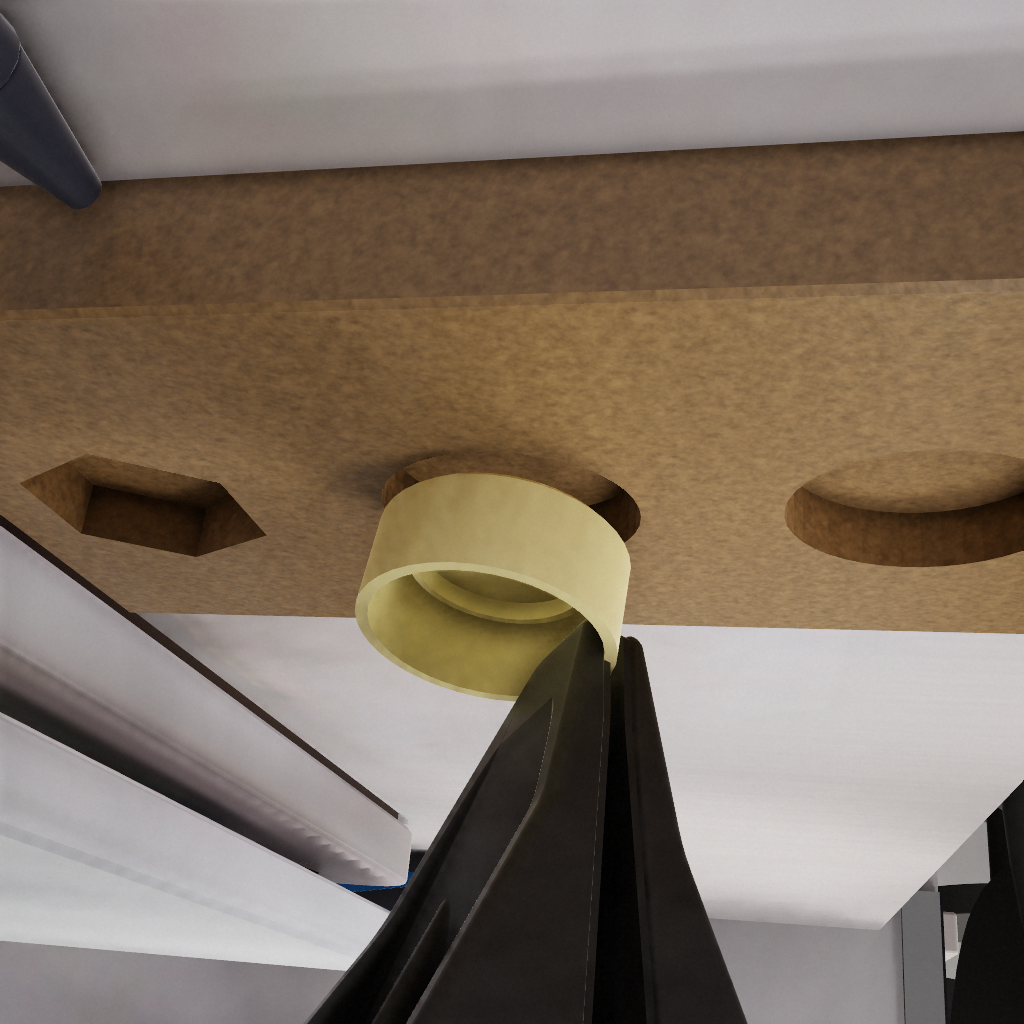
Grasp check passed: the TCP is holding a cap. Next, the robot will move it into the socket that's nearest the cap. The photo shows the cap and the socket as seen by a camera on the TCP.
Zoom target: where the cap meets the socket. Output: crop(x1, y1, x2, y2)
crop(260, 260, 810, 810)
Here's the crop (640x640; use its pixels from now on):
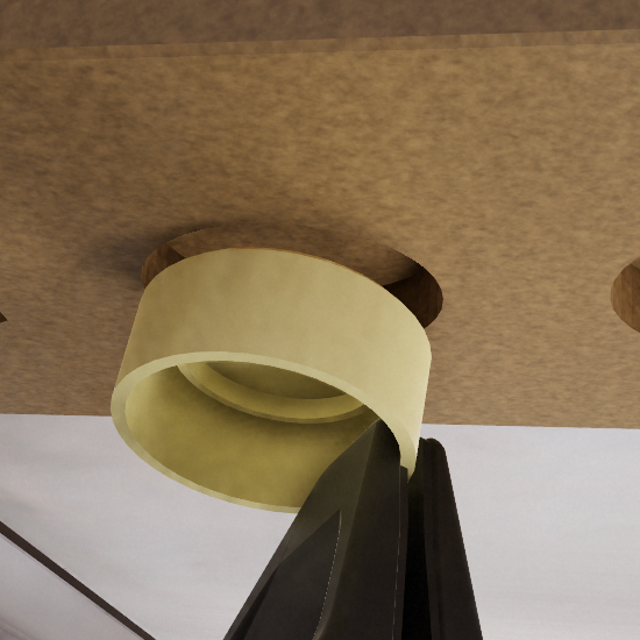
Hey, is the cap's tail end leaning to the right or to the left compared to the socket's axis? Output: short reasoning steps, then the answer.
Leading end at (285, 333)
10 mm back along its center line: (267, 413)
If it were straight, that would be at (276, 422)
The difference has a component of 9.8 px to the left
At about 9.84 px/mm, that's 9.8 / 9.84 = 1.0 mm
Its tail end leans asin(1.0 / 10) = 6° that way, so its leading end points to the right
Answer: Left
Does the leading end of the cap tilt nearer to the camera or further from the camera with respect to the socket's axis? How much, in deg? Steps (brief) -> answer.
If it were straight, the cap would be seen about 67° from end-on
It's seen about 57° from end-on
Its tail end leans 67 - 57 = 10° nearer to the camera, so its leading end points further from the camera
Answer: Further, 10 degrees
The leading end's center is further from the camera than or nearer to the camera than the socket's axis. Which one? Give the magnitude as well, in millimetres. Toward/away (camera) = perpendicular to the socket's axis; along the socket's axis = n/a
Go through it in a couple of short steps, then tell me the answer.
Leading end at (285, 333), socket at (291, 293)
Gap along the axis ≈ 6.2 mm
Pushed straight in, it lands at (290, 279)
Its miss has a component of 13.3 px nearer to the camera
Scale that way ≈ 3.84 px/mm
Offset = 13.3 / 3.84 = 3.5 mm
Answer: Nearer, 3.5 mm
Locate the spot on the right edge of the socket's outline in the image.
(442, 308)
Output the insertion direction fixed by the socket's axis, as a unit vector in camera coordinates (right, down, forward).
[0.09, -0.91, 0.41]
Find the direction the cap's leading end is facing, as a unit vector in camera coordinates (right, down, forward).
[0.18, -0.80, 0.57]
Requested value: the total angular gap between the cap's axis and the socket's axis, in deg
12 degrees
